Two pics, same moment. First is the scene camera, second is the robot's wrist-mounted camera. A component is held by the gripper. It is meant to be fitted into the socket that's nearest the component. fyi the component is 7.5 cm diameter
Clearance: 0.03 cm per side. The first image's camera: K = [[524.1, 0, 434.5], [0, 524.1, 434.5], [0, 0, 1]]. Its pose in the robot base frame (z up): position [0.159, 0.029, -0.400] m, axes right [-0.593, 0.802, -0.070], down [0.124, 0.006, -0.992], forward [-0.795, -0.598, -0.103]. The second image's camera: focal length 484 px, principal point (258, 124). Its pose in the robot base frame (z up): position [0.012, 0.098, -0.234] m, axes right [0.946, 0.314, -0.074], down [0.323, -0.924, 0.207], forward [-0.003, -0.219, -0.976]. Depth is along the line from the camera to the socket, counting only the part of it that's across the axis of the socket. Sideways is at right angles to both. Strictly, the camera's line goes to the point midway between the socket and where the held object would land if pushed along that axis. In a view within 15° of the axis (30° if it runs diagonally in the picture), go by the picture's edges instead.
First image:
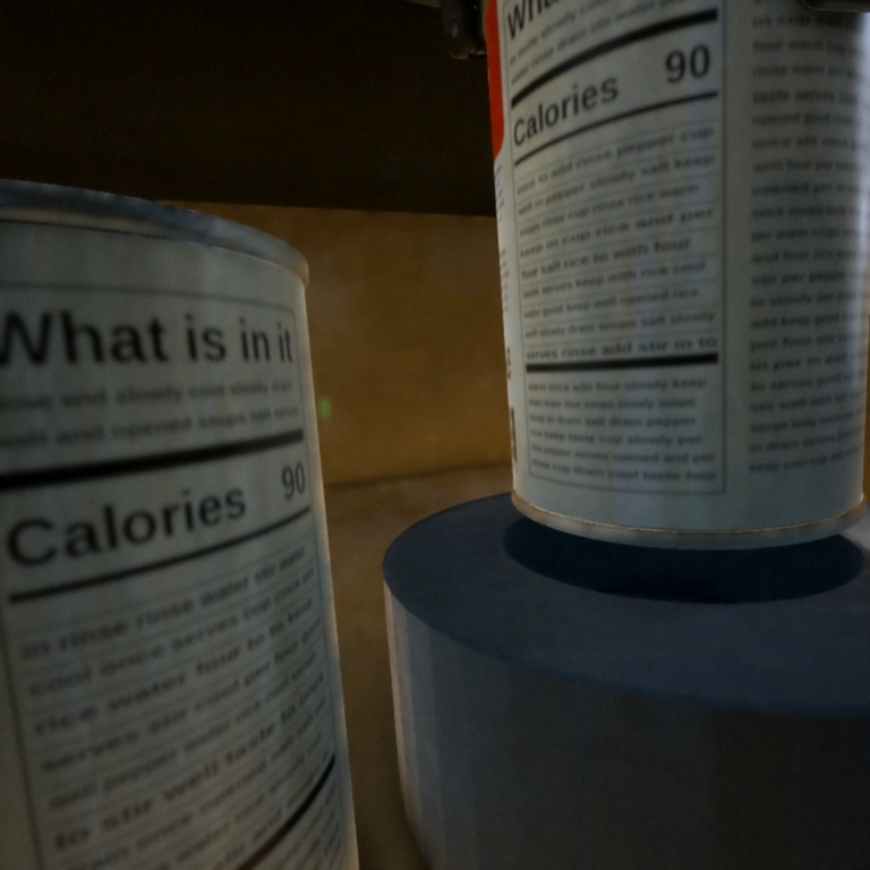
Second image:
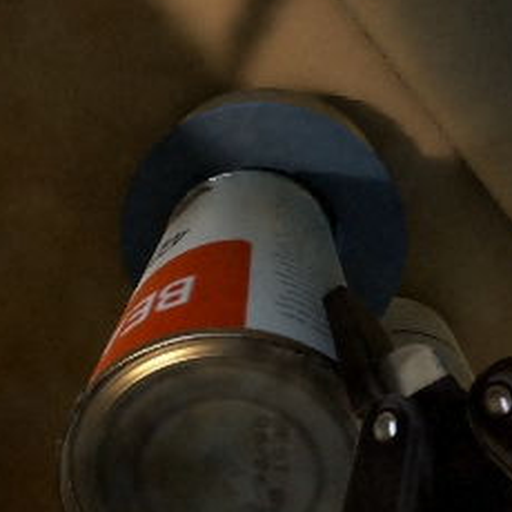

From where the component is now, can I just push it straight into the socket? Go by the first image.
No. Swing the component's back end 3° away from the viewer, pivoting on its leading end. Shift the component 1.6 mm to the left and 4.3 mm toward the viewer. Then slide it straight in.
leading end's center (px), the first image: (666, 492)
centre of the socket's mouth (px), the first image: (660, 536)
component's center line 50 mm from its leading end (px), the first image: (663, 281)
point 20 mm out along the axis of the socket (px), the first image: (658, 453)
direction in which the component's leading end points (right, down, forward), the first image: [0.08, 0.99, 0.15]
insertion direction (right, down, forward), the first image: [0.07, 0.99, 0.10]
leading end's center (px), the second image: (249, 250)
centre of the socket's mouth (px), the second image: (260, 245)
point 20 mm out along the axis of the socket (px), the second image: (256, 266)
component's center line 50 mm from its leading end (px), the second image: (242, 318)
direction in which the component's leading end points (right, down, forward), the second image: [0.02, -0.20, 0.98]
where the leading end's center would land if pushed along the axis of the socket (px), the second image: (251, 241)
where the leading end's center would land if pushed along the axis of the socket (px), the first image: (667, 531)
